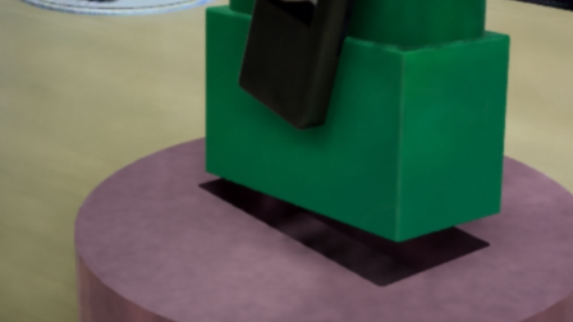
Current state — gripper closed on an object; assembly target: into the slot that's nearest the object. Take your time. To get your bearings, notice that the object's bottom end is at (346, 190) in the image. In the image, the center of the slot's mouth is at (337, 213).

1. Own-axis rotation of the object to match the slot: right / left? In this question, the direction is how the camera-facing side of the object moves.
Left
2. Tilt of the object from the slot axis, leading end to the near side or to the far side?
Near side
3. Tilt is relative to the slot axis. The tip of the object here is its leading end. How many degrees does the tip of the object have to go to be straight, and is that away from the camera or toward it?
6°, away from the camera
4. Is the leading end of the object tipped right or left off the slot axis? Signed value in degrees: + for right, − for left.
0
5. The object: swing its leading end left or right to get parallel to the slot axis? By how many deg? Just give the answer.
0°
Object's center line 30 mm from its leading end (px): (350, 56)
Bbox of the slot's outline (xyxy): [196, 154, 492, 287]
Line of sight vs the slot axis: 66°
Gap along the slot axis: 0.58 cm
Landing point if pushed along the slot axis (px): (345, 215)
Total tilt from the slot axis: 6°
